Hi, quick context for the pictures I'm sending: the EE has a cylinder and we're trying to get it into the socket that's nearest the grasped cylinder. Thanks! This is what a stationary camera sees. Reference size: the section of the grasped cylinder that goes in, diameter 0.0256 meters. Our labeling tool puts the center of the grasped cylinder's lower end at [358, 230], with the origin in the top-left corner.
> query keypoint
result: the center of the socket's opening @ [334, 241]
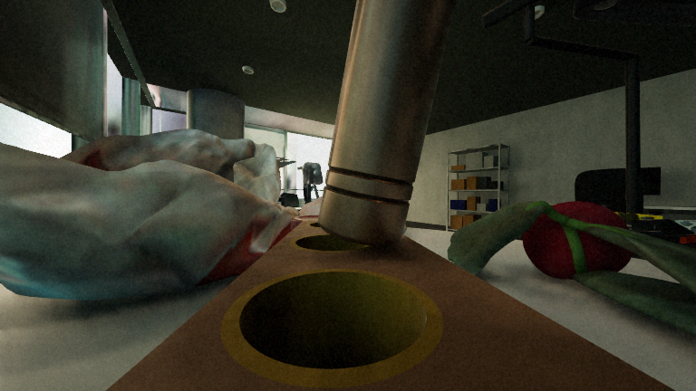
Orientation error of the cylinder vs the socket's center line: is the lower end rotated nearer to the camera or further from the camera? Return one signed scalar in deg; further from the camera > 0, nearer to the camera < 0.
7

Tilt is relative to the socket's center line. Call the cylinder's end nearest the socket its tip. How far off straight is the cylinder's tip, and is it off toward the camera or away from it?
7°, away from the camera

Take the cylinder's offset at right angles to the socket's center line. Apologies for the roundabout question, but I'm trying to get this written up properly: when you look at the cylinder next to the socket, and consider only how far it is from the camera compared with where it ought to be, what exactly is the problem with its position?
It's too close to the camera

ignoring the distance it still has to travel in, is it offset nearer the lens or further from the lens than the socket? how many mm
nearer the lens, 10.2 mm

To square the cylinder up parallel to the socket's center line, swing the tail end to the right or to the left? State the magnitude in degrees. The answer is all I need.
left, 10°

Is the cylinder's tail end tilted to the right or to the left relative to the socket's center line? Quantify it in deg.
right, 10°

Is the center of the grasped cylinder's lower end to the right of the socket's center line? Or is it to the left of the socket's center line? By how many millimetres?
right, 8.0 mm

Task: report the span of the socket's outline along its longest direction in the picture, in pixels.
76 px

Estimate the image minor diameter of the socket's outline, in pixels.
16 px

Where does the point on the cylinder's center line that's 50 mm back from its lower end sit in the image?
[393, 58]

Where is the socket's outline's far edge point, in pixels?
[335, 234]

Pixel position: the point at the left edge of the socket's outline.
[296, 241]

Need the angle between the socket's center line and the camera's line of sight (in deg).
78°

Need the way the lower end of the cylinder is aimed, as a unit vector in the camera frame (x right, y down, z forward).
[-0.19, 0.97, 0.12]

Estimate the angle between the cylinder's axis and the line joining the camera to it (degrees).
75°

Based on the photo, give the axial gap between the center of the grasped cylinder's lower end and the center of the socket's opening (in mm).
5.4 mm

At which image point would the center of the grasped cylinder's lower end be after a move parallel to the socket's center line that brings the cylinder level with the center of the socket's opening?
[358, 248]

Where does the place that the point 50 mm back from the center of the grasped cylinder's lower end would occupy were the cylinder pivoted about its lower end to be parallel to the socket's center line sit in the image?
[360, 66]

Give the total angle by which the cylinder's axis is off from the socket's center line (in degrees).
12°
